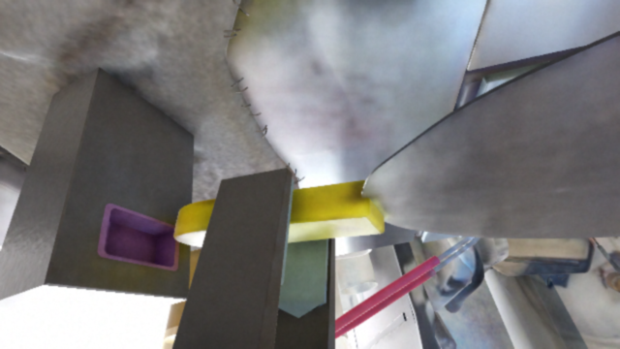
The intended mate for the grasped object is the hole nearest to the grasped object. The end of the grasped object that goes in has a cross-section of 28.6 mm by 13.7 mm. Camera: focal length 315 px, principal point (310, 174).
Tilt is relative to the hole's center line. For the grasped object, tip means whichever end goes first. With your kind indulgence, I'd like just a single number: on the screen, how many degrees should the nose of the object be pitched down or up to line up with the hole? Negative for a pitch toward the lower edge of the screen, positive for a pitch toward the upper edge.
-10°
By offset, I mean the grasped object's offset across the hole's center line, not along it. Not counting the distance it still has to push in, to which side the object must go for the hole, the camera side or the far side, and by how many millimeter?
To the camera side, 22.9 mm.
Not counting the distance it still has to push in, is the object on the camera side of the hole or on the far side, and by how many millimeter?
On the far side, 22.9 mm.
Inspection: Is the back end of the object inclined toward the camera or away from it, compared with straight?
The back end is inclined 6° toward the camera.
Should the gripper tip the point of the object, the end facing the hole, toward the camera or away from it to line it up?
Toward the camera
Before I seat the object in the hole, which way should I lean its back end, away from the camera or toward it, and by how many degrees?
Away from the camera, by 6 degrees.
